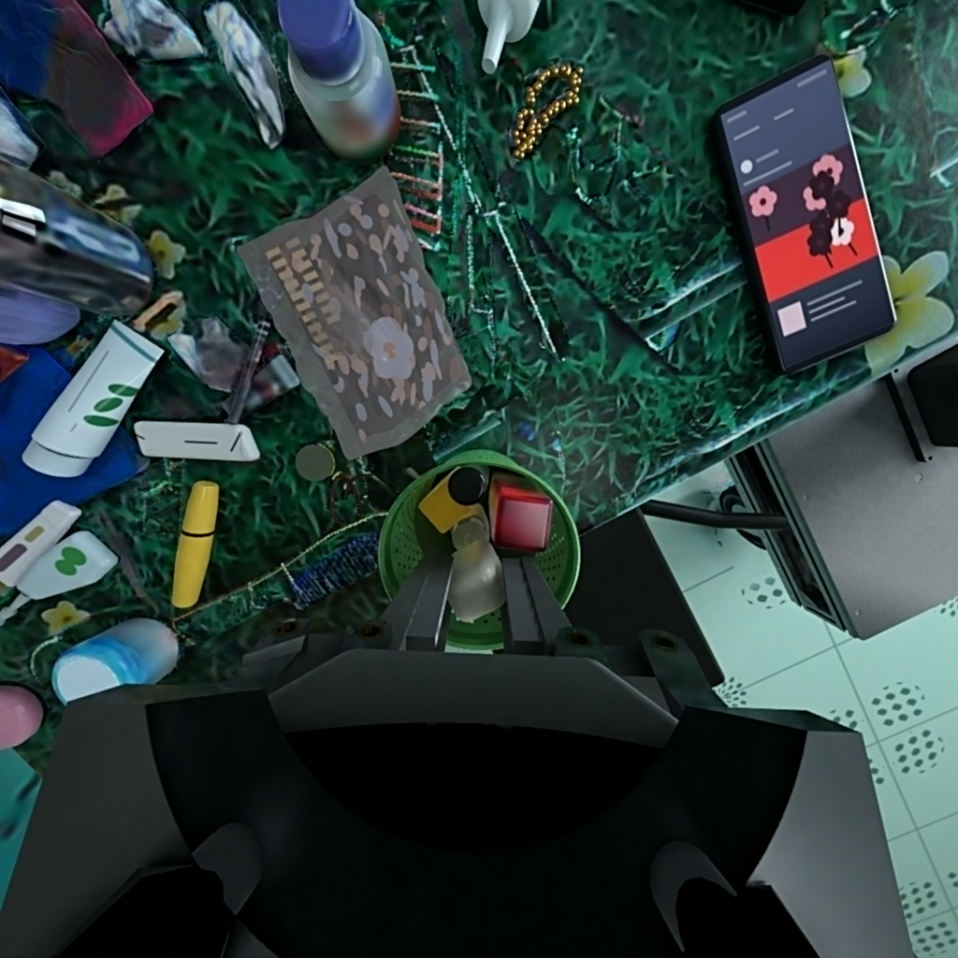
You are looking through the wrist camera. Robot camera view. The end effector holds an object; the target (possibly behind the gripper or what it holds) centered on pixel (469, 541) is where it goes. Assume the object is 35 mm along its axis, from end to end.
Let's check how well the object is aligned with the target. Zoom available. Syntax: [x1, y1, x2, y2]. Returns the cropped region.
[430, 510, 530, 610]
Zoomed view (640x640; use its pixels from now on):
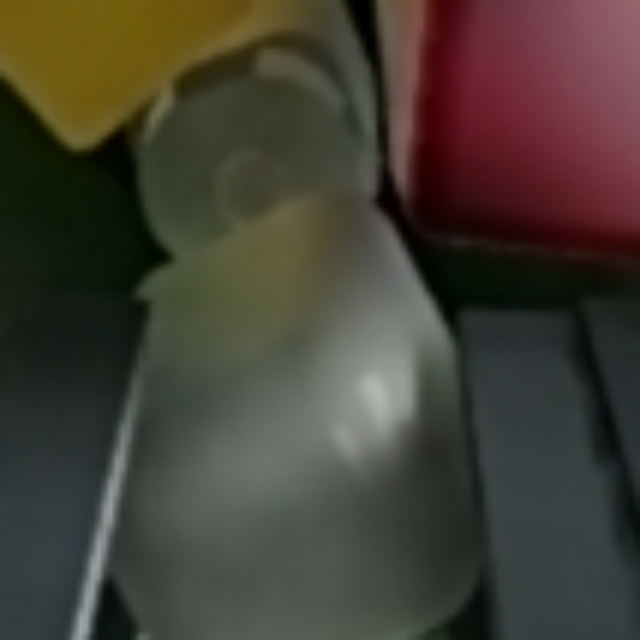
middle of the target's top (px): (249, 202)
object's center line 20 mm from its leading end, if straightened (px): (288, 469)
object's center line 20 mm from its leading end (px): (289, 455)
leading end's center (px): (293, 346)
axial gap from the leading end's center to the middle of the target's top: 32.2 mm
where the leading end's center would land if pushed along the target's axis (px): (299, 200)
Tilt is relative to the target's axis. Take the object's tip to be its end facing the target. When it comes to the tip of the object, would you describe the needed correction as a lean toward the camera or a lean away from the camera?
Toward
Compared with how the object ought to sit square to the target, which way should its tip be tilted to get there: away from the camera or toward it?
Toward it
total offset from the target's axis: 4.5 mm
